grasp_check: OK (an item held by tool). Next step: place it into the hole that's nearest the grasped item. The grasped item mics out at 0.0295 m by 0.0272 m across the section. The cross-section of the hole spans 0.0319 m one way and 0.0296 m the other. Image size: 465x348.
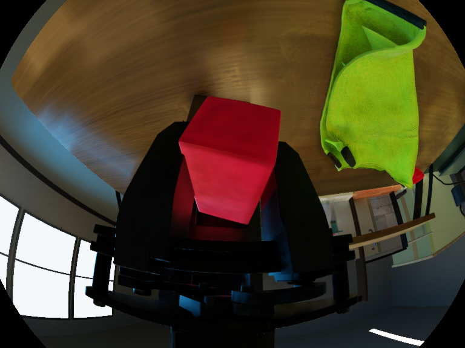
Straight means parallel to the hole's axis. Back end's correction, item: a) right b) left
a
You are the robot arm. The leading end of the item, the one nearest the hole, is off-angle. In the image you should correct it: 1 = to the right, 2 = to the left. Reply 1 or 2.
2
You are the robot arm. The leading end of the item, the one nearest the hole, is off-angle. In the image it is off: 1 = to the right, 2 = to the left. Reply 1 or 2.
1
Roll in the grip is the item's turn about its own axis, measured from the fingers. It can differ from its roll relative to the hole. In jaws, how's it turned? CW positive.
+14°
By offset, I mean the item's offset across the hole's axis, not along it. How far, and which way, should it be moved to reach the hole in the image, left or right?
2 mm left
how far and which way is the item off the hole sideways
2 mm right
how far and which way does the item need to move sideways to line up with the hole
2 mm left
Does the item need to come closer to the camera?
Yes.
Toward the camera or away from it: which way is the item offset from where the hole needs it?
Away
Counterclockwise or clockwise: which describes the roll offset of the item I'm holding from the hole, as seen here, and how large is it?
Clockwise, 14°.
